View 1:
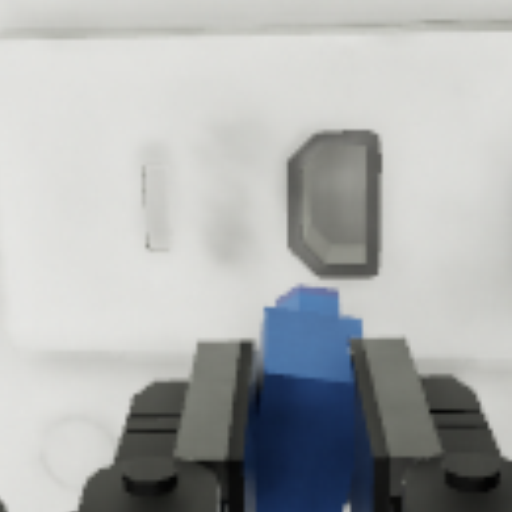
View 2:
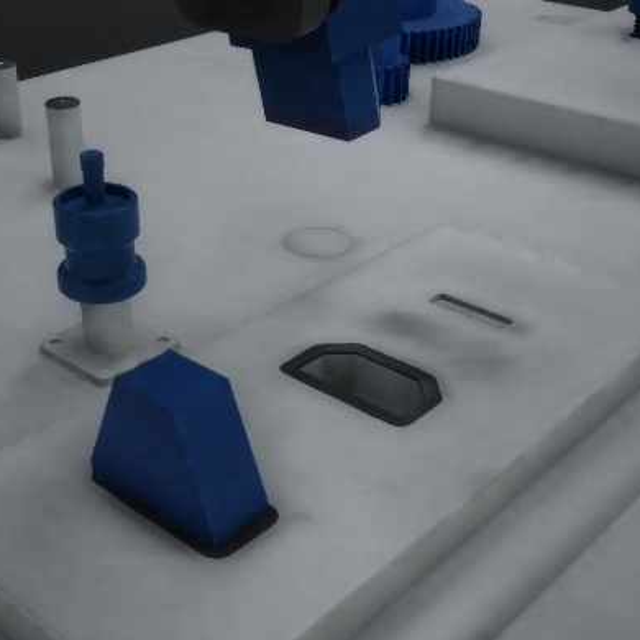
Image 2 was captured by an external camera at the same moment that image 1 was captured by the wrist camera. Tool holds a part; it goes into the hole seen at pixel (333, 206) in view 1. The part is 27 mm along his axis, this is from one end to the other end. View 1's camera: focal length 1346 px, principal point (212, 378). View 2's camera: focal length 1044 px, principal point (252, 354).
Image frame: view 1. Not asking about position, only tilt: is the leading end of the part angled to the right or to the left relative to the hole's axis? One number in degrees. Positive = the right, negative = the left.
-10

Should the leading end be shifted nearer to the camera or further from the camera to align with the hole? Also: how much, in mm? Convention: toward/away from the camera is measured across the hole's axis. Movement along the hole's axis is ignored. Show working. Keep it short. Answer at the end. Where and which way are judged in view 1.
View 1: leading end at (297, 346), hole at (333, 206)
View 2: leading end at (327, 122), hole at (366, 377)
Let g be the gap along the axis, d the offset away from view 1's camera, and s the offset to the right in view 1
s ≈ 1.4 mm
In view 1 it looks 18.8 mm out along the axis: 0.24 g + 0.97 d - 0.01 s = 18.8
In view 2 it looks 33.9 mm out along the axis: 0.85 g + 0.43 d - 0.31 s = 33.9
Solving: g = 35.0 mm, d = 10.7 mm
=> Nearer, 10.7 mm

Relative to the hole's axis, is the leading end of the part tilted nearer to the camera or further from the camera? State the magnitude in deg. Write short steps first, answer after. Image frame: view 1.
Leading end at (297, 346)
20 mm back along its center line: (301, 424)
If it were straight, that would be at (279, 401)
The difference has a component of 16.1 px further from the camera
At about 7.76 px/mm, that's 16.1 / 7.76 = 2.1 mm
Its back end leans asin(2.1 / 20) = 6° that way, so its leading end points nearer to the camera
=> Nearer, 6°
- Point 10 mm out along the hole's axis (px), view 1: (328, 221)
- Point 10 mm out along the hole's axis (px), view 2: (370, 317)
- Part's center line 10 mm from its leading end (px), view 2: (315, 48)
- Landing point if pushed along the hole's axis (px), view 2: (319, 347)
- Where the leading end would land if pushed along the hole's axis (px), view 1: (321, 271)

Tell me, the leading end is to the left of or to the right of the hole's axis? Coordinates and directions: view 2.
Left

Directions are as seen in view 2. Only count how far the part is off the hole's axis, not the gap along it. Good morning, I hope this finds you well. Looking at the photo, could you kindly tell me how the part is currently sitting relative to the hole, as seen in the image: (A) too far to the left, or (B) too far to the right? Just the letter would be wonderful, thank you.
A
